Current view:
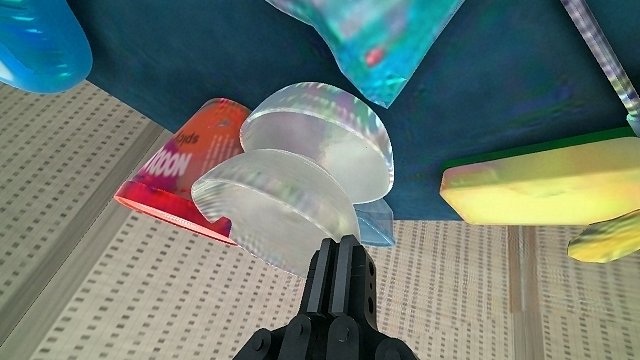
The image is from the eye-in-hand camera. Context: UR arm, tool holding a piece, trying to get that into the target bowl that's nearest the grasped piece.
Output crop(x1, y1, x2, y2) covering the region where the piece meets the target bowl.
crop(180, 40, 450, 310)
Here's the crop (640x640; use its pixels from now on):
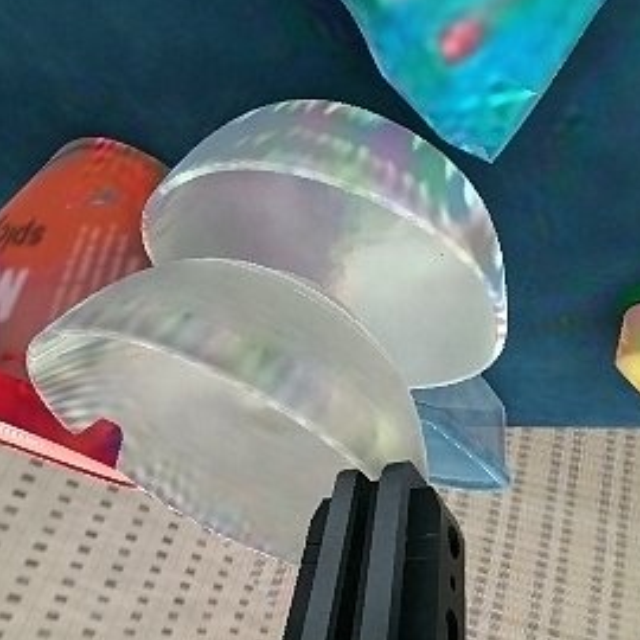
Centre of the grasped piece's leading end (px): (298, 332)
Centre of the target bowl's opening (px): (315, 303)
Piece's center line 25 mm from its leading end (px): (264, 389)
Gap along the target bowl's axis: 7.3 mm
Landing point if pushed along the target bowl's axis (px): (305, 314)

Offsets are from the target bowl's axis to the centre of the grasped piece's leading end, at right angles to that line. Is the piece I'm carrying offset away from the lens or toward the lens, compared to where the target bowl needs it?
It's offset away from the lens.

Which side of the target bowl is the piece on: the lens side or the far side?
the far side

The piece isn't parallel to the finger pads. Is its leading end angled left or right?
Right

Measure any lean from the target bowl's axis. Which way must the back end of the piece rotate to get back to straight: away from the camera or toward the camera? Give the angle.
Away from the camera, 11°

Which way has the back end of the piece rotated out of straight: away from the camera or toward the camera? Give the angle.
Toward the camera, 11°
